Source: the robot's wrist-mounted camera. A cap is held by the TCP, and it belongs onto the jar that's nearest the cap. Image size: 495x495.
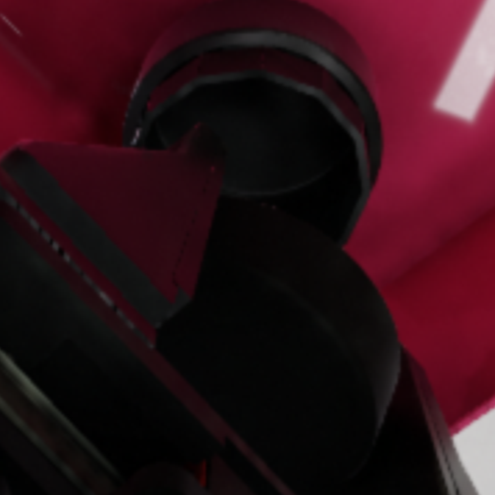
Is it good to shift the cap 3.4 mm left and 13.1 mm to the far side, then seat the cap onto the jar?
Not yet. That move goes the wrong way. Swing the cap's tail end 19 degrees right and 10 degrees to the near side, pivoting on its leading end. Move the cap 3.4 mm left and 13.1 mm to the near side. Then slide it straight on.
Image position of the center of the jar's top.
(248, 180)
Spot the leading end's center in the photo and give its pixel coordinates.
(255, 317)
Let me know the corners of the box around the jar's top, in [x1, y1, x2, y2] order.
[125, 69, 370, 283]
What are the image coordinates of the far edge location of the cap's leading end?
(251, 422)
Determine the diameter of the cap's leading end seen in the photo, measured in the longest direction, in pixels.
306
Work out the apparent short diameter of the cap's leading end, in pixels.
205
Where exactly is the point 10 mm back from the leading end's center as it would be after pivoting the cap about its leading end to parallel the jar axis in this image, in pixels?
(251, 362)
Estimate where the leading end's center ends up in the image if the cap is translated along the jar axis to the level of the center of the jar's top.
(261, 248)
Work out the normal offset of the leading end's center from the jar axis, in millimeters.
13.5
